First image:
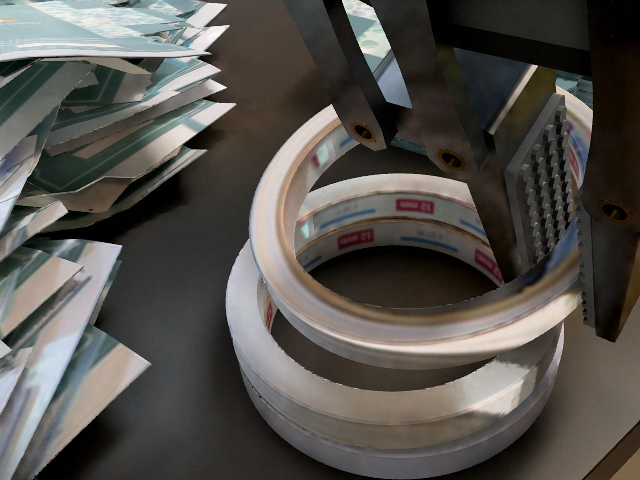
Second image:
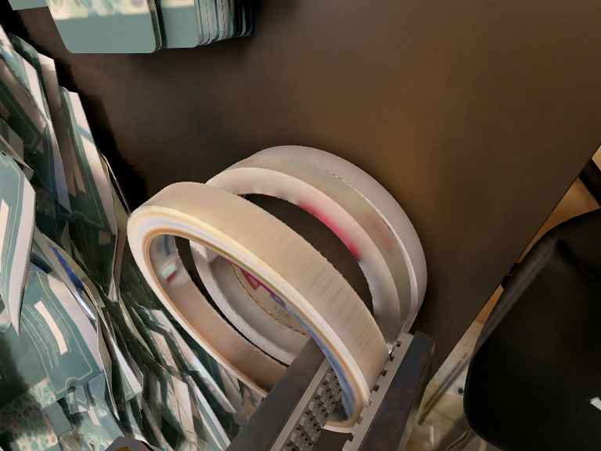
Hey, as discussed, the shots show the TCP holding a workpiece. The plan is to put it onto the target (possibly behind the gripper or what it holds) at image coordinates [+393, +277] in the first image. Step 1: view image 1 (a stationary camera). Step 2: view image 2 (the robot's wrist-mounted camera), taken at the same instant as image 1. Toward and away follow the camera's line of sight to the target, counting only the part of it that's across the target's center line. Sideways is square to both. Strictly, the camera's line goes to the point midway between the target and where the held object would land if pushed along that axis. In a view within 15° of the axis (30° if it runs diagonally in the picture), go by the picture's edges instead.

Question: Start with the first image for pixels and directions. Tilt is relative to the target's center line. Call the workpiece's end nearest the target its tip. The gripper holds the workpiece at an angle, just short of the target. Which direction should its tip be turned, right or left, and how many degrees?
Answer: Left, 9.2 degrees
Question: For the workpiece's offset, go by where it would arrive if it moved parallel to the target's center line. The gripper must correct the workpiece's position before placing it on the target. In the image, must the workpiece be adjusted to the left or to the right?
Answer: To the left
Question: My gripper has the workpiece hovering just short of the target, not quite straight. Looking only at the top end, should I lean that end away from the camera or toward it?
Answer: Away from the camera.
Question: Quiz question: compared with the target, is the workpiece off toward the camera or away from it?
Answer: Away from it
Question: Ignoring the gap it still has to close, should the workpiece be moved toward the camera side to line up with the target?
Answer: Yes
